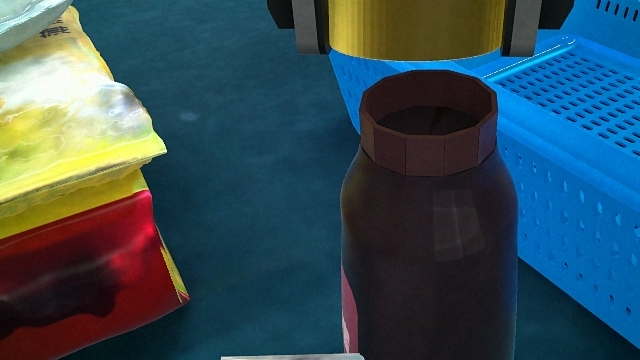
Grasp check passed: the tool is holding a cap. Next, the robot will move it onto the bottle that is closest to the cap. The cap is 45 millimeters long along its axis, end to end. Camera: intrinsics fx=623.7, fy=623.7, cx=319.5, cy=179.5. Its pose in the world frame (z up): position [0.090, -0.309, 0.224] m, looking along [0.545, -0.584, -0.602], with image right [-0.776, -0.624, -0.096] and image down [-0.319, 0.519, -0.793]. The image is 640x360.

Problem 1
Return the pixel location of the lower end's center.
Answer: (414, 42)

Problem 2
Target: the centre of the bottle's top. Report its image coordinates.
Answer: (428, 101)

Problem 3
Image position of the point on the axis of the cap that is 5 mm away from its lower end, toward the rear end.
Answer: (414, 21)

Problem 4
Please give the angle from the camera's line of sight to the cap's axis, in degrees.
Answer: 78.6

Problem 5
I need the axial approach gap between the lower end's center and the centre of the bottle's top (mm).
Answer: 15

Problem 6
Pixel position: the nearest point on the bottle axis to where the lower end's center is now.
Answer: (428, 46)

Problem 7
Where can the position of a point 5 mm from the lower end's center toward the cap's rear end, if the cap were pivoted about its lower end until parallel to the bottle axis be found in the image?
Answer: (414, 22)

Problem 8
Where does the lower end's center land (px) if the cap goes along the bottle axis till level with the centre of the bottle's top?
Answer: (414, 97)

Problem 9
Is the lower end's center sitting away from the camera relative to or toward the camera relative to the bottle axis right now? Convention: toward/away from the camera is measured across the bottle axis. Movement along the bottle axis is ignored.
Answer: away

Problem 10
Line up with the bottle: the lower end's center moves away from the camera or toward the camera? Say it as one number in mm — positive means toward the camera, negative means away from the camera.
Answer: +2

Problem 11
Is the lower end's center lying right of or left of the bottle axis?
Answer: left

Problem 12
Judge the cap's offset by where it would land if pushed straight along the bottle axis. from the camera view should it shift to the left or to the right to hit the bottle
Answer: to the right

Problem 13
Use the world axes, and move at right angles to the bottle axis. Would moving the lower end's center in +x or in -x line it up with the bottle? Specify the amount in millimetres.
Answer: 4 mm -x

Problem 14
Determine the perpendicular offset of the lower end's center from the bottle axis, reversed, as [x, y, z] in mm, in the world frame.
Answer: [-3.9, 0.1, 0.0]

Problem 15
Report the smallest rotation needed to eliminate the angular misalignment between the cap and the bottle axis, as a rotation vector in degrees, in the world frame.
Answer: [-13, -6, 0]

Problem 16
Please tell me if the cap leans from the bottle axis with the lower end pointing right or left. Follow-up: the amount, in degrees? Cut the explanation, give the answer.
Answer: 1.9 degrees left

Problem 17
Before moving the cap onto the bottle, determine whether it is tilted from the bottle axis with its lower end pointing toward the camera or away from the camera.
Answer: toward
